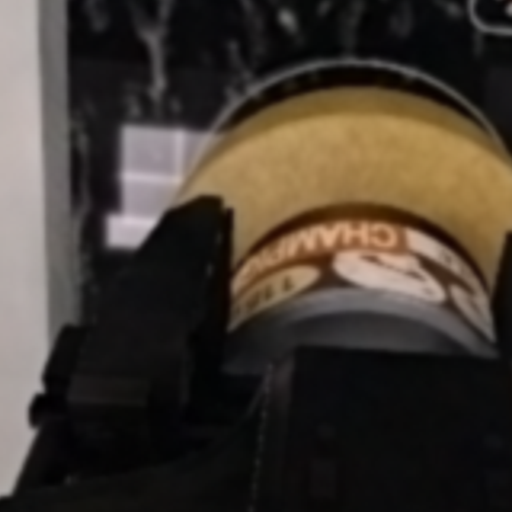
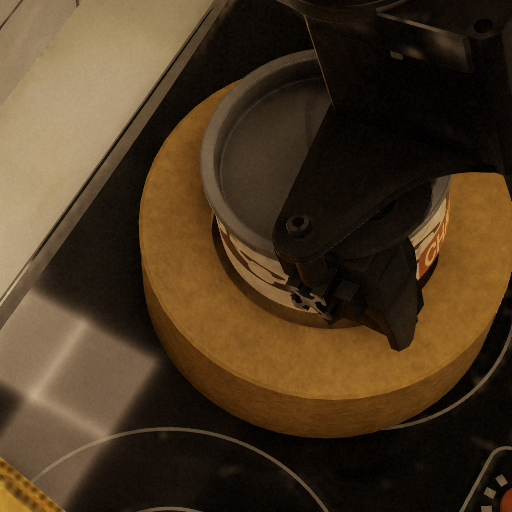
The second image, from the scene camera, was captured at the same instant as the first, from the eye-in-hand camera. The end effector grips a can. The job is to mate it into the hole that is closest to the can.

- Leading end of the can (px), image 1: (354, 341)
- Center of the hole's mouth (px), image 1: (357, 333)
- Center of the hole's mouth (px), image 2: (327, 221)
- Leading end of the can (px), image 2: (333, 211)
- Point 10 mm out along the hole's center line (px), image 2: (330, 204)
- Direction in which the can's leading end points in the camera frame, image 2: [0.10, 0.47, 0.87]
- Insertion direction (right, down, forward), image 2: [-0.03, 0.43, 0.90]
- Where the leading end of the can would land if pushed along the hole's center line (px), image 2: (331, 220)
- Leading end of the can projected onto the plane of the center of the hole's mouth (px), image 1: (354, 329)

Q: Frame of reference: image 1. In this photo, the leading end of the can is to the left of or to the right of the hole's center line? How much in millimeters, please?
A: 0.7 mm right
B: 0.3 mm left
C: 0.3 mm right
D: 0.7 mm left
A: D

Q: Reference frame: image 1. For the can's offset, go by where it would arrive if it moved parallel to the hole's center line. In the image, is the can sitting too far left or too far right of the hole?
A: Left

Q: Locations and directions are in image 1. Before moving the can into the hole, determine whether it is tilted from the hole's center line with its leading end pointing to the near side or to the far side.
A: Near side

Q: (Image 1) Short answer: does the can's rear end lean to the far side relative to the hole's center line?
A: Yes

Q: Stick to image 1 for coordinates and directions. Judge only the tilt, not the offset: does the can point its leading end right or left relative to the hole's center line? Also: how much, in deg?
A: 1 degree left

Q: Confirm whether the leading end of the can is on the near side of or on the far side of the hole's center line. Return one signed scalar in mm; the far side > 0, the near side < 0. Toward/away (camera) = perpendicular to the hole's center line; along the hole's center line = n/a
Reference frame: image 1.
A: -0.9
